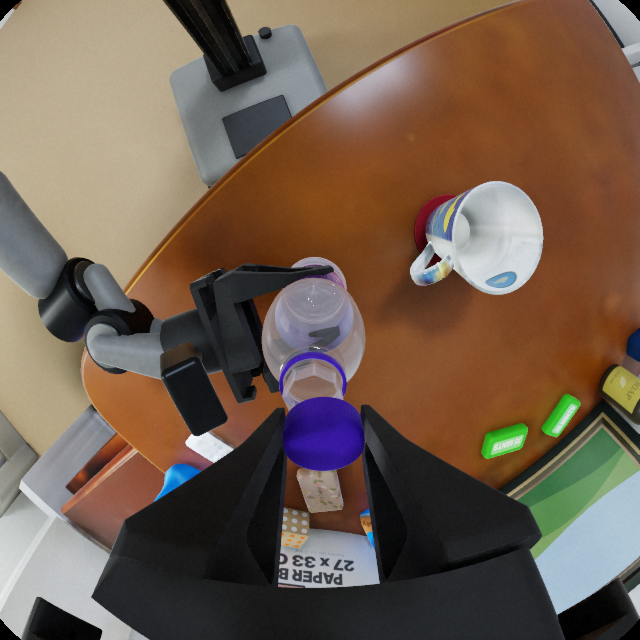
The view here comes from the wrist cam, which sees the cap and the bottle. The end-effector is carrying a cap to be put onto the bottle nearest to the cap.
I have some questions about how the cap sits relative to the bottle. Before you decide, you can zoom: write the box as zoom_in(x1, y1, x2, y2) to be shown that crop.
zoom_in(250, 350, 390, 490)
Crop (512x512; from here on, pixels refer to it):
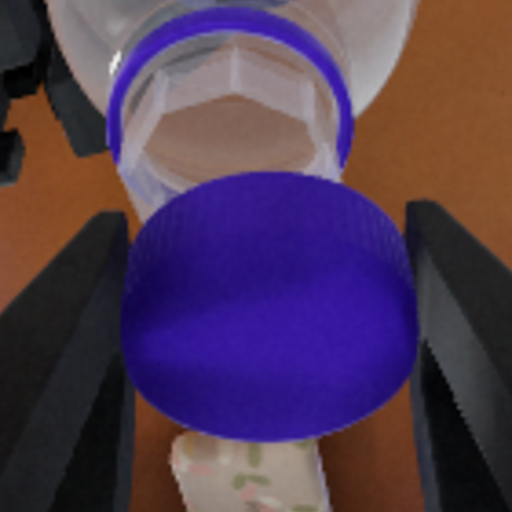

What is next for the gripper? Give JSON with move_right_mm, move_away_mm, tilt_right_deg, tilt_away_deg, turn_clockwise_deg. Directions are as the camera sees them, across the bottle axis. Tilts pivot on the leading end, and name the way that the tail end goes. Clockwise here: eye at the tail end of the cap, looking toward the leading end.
{"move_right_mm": -4.0, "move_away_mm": -5.9, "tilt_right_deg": 0, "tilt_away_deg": -5, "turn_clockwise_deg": 0}
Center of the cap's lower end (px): (267, 278)
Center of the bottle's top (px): (229, 178)
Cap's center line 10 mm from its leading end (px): (270, 348)
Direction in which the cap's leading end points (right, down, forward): [-0.02, -0.40, 0.92]
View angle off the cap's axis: 44 degrees
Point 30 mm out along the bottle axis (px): (226, 367)
